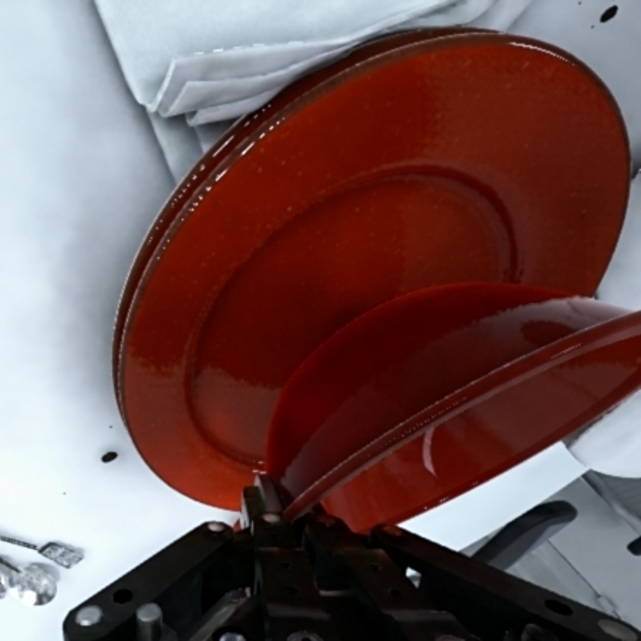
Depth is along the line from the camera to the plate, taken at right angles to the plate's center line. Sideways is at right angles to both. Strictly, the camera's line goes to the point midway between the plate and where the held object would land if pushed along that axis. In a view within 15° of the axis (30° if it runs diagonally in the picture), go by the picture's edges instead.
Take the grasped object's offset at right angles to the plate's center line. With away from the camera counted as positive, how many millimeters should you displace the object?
18 mm
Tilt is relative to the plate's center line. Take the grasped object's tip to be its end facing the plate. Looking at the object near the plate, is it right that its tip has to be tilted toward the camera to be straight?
No
